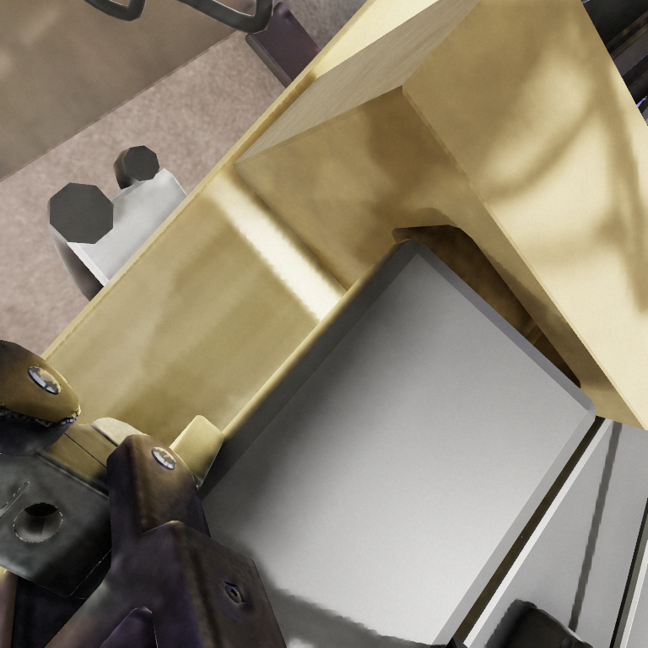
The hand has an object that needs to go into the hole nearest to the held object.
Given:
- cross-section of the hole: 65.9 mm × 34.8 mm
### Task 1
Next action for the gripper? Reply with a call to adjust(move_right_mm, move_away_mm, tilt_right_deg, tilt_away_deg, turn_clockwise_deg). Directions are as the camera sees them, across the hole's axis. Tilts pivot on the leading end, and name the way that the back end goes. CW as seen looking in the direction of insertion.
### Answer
adjust(-2.4, 12.4, 0, 4, 21)
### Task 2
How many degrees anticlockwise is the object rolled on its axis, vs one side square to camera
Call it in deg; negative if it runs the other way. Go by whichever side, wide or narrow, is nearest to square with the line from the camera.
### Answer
-15
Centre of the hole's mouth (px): [484, 309]
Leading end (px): [480, 329]
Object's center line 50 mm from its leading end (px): [363, 479]
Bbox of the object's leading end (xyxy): [375, 229, 605, 410]
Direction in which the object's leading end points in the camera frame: [0.64, -0.72, 0.29]
